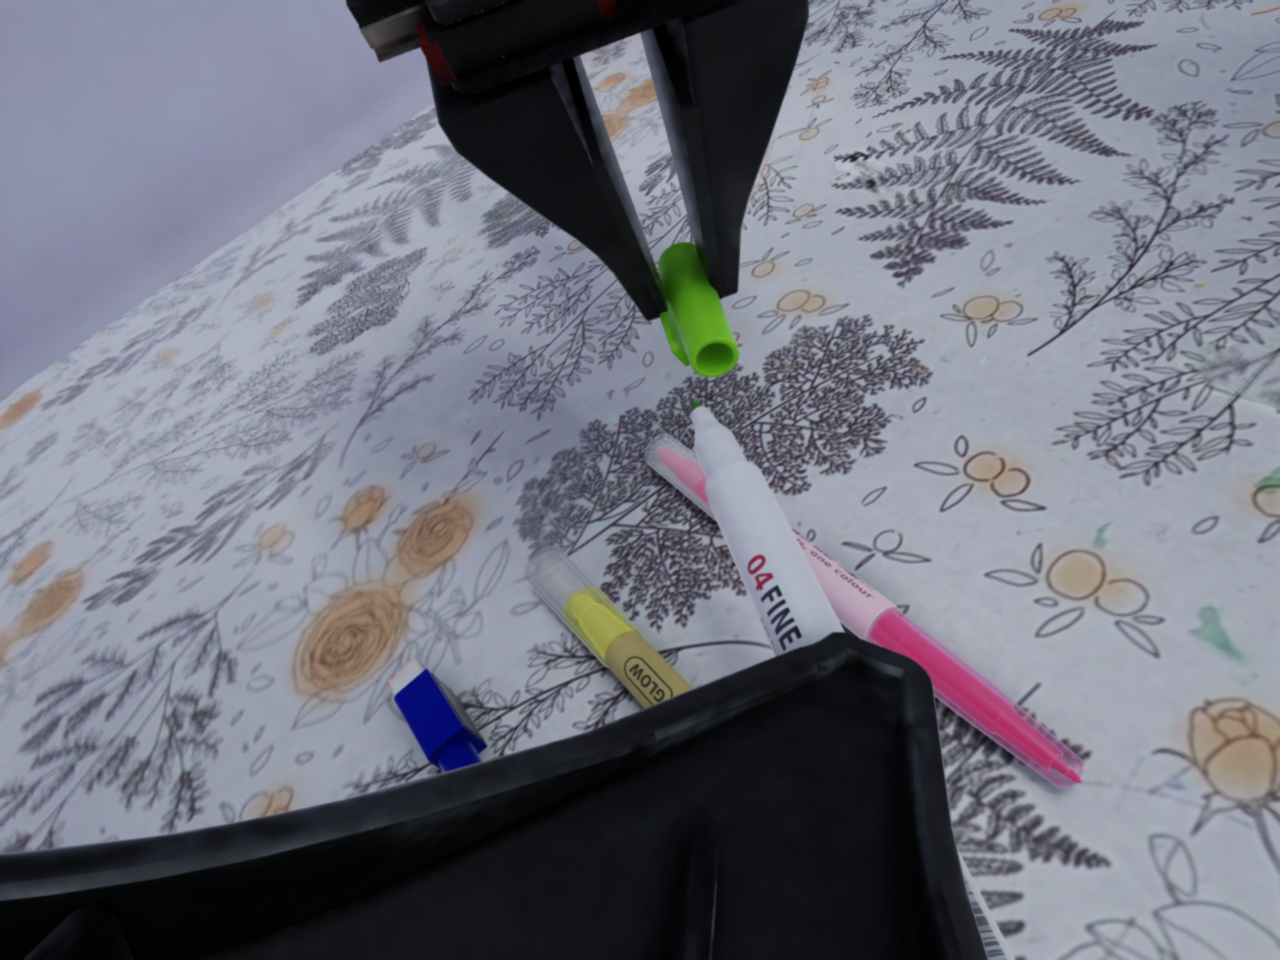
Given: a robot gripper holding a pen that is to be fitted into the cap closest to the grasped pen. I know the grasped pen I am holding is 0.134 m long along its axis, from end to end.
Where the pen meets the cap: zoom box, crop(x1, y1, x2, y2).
crop(520, 220, 850, 550)
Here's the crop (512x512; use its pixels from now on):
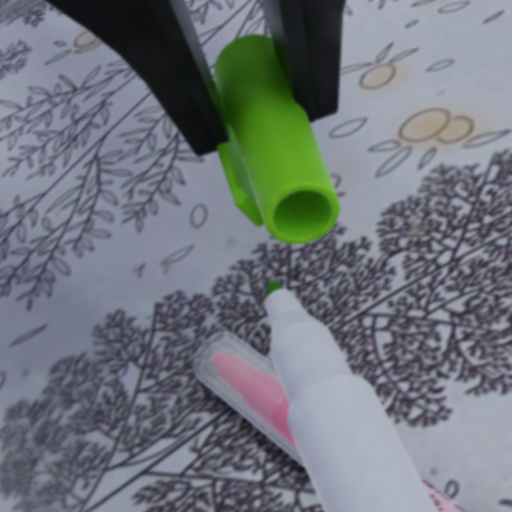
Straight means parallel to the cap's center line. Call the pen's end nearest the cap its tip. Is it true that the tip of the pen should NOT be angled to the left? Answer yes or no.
yes
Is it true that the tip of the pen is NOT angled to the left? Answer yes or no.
no
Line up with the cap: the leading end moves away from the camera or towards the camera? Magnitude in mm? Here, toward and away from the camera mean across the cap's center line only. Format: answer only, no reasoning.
12.5 mm away
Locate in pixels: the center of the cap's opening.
(302,214)
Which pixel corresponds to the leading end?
(271,282)
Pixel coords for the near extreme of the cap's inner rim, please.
(295,192)
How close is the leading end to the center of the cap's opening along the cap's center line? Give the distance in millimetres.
26.3 mm
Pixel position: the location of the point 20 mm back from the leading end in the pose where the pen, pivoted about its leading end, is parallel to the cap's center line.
(304,395)
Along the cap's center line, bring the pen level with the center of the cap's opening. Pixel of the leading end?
(234,162)
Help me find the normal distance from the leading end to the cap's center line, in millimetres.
14.2
